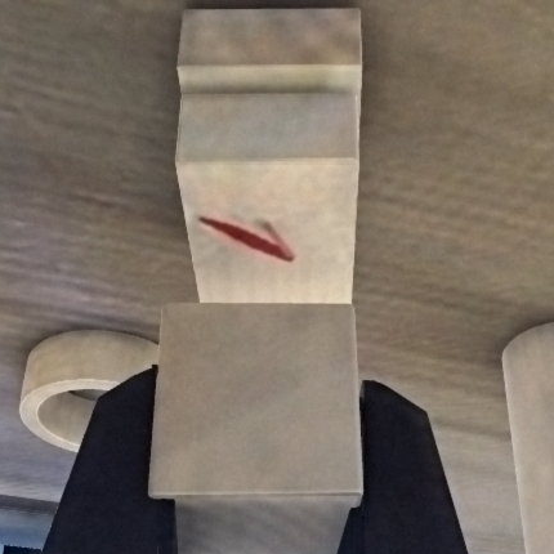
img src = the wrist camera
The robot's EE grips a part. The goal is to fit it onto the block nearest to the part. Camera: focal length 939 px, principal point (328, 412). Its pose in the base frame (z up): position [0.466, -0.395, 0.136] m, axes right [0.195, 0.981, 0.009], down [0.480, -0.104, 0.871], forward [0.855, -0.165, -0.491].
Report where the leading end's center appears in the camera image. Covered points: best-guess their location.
(258, 354)
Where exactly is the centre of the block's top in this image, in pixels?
(274, 279)
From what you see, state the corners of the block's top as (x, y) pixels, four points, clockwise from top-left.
(172, 160), (361, 161), (348, 367), (209, 367)
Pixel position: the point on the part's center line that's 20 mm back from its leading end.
(254, 466)
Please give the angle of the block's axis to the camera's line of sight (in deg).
53
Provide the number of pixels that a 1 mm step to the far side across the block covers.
3.4
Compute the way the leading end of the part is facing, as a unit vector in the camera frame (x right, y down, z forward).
[-0.01, -0.87, 0.49]
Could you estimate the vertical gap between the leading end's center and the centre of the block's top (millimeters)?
23.2
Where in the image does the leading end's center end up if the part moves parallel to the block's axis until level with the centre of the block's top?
(261, 242)
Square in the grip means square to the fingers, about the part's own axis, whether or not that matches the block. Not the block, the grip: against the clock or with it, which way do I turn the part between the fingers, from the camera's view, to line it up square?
with
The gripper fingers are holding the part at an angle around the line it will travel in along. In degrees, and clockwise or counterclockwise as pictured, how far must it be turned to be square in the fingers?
3 degrees, clockwise
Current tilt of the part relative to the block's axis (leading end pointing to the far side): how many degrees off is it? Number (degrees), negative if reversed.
0
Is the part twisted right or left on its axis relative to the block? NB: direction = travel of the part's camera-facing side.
Right
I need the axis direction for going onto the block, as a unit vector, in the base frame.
[0.00, 0.00, -1.00]
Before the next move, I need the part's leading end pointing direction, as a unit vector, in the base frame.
[0.00, 0.00, -1.00]
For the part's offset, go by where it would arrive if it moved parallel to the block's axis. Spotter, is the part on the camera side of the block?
Yes
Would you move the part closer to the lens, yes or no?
No
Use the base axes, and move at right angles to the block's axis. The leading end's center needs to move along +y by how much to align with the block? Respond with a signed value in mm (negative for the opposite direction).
-0.5
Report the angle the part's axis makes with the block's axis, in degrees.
0
